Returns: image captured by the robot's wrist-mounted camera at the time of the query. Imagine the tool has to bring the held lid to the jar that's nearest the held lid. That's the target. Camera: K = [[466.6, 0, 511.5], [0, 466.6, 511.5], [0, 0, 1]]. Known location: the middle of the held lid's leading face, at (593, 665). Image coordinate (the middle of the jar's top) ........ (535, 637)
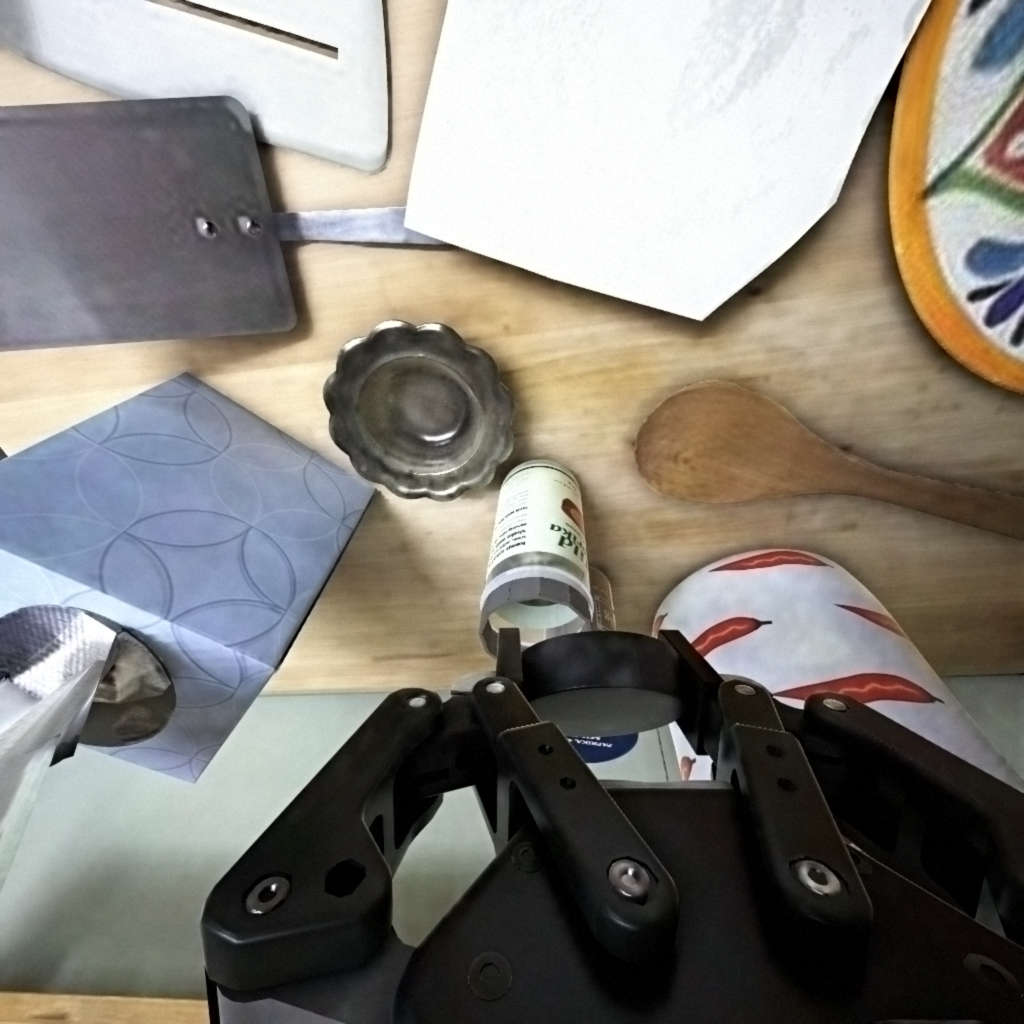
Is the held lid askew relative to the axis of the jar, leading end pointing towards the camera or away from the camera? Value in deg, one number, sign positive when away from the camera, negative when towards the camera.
-17
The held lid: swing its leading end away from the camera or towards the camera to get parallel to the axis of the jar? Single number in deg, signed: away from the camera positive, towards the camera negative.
17
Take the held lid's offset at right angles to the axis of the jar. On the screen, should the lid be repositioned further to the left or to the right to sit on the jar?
It should be repositioned further to the left.
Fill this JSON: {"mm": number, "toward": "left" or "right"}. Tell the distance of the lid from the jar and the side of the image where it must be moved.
{"mm": 20.0, "toward": "left"}
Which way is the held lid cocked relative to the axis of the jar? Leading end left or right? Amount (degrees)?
2° left
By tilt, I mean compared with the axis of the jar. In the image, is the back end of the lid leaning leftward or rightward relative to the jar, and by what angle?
Rightward, 2°
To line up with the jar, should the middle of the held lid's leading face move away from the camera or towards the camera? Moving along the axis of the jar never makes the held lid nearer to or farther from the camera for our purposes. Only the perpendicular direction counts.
away
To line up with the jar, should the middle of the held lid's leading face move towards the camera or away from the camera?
away
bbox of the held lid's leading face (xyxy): [514, 629, 676, 691]
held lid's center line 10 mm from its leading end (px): (597, 697)
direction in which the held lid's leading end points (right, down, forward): [0.00, -0.78, 0.63]
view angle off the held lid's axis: 69°
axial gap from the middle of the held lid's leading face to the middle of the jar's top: 27.8 mm
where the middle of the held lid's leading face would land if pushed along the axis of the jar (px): (587, 601)
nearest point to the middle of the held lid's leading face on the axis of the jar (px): (534, 700)
